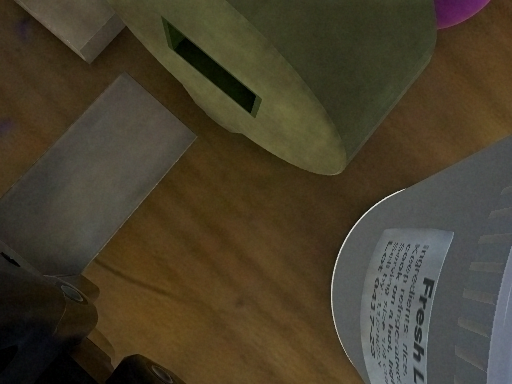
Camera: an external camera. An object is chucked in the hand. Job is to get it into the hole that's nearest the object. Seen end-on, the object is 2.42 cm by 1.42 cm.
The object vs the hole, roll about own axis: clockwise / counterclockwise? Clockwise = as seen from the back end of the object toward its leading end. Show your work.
Across its leading end, its midline runs from (120,77) to (191,140)
Matched to the hole, that would run from (120,81) to (193,138)
So it's rolled about 13° clockwise
Answer: clockwise
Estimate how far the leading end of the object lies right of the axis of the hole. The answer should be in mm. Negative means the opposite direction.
-4.1
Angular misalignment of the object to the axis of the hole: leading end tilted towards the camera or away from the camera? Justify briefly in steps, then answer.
If it were straight, the object would be seen about 84° from end-on
It's seen about 73° from end-on
Its back end leans 84 - 73 = 11° towards the camera, so its leading end points away from the camera
Answer: away
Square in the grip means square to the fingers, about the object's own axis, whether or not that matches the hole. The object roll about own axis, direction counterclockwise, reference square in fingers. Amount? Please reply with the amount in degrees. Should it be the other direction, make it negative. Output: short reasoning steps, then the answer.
Across its leading end, its midline runs from (120,77) to (191,140)
Square in the fingers, that would run from (120,81) to (193,138)
So it's rolled about 13° clockwise
Answer: -13
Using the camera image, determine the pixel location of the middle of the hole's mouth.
(211,71)
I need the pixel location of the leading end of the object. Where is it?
(156,110)
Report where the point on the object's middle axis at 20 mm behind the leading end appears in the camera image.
(106,166)
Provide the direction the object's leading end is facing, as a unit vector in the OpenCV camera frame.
[0.58, -0.76, 0.30]
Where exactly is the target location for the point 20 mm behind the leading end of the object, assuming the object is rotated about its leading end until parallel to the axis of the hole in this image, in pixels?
(106,167)
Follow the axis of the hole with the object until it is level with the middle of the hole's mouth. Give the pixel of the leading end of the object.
(199,60)
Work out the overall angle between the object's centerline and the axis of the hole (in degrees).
11
